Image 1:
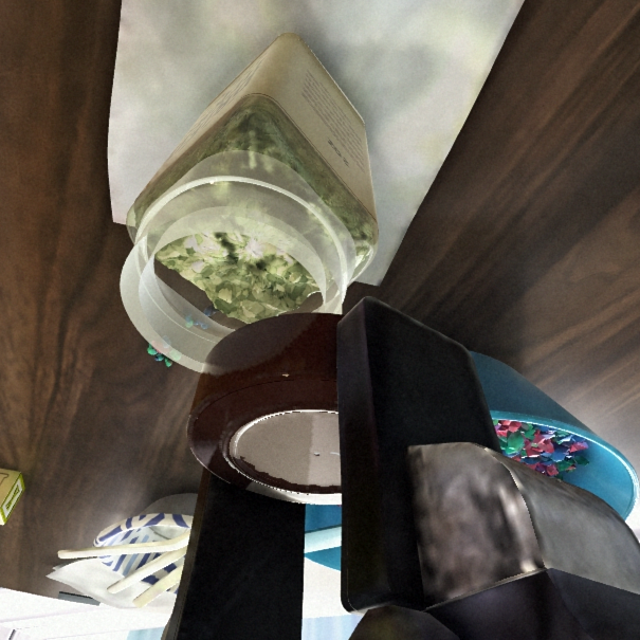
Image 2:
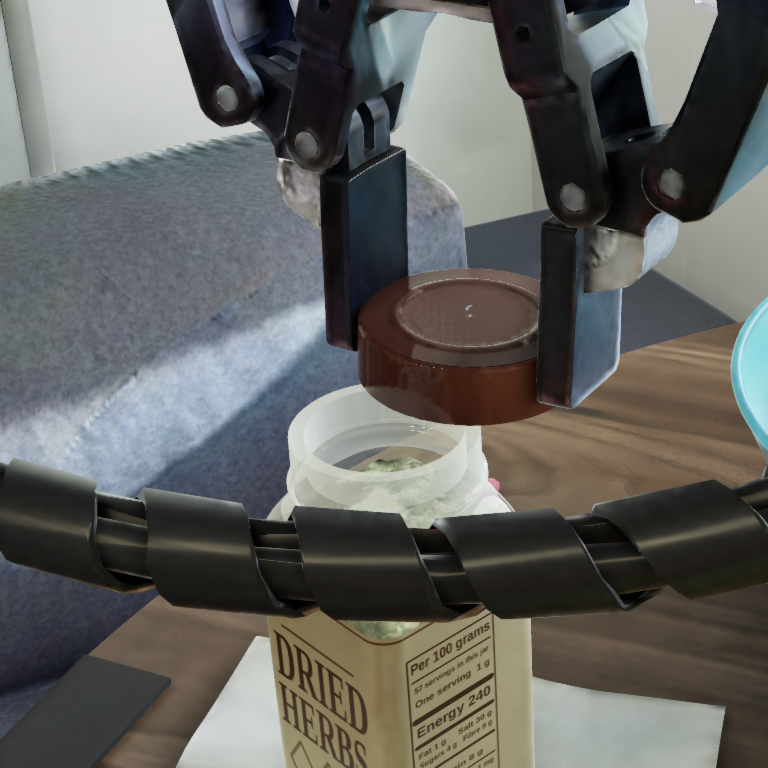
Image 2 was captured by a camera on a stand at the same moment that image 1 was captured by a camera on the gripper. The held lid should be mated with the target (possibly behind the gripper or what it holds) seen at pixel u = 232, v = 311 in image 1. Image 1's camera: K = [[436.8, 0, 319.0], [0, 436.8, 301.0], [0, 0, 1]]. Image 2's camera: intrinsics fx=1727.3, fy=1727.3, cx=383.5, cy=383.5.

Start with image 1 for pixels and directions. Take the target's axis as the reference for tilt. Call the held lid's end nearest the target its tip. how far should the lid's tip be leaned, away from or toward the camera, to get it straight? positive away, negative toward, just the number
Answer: +3°
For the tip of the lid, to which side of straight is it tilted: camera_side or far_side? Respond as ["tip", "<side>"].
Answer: ["tip", "camera_side"]
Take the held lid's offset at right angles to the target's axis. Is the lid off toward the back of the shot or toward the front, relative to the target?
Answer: Toward the back
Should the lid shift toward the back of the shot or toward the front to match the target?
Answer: Toward the front
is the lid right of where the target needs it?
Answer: yes
